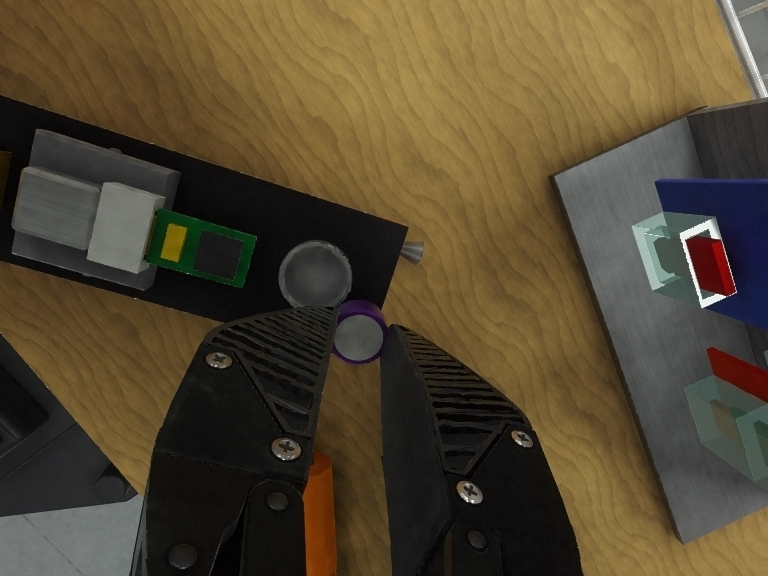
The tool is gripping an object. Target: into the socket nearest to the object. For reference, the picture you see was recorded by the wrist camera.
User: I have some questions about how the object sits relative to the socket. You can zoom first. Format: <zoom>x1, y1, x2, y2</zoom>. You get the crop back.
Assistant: <zoom>220, 200, 470, 450</zoom>
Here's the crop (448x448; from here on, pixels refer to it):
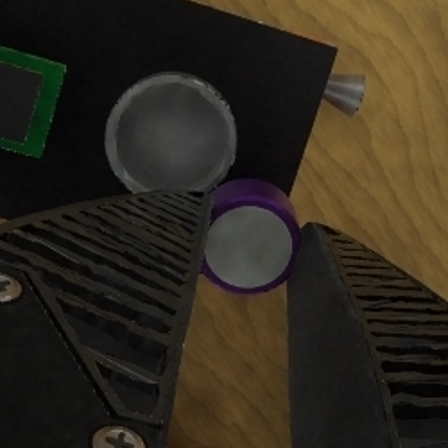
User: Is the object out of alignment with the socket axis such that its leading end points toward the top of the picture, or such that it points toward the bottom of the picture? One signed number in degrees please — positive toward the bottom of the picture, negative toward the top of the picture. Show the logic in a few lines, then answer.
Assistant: Leading end at [246, 225]
10 mm back along its center line: [248, 247]
If it were straight, that would be at [249, 242]
The difference has a component of 5.0 px toward the bottom of the picture
At about 5.77 px/mm, that's 5.0 / 5.77 = 0.9 mm
Its back end leans asin(0.9 / 10) = 5° that way, so its leading end points toward the top of the picture
Answer: -5
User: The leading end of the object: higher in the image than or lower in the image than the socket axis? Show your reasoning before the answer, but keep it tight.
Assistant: Leading end at [246, 225], socket at [171, 141]
Gap along the axis ≈ 2.6 mm
Pushed straight in, it lands at [246, 221]
Its miss has a component of 82.5 px toward the bottom of the picture
Scale that way ≈ 5.5 px/mm
Offset = 82.5 / 5.5 = 15.0 mm
Answer: Lower
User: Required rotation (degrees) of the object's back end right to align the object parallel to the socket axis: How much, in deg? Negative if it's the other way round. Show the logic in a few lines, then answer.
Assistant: Leading end at [246, 225]
10 mm back along its center line: [248, 247]
If it were straight, that would be at [249, 242]
The difference has a component of 1.3 px left
At about 6.01 px/mm, that's 1.3 / 6.01 = 0.2 mm
Its back end leans asin(0.2 / 10) = 1° that way, so its leading end points right
Answer: 1
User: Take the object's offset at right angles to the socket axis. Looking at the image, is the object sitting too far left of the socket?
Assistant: No
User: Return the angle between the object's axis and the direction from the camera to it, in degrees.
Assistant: 21
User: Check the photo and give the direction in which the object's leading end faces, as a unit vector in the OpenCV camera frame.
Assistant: [-0.08, -0.29, 0.95]
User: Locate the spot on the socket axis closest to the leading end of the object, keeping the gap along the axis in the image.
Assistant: [170, 143]
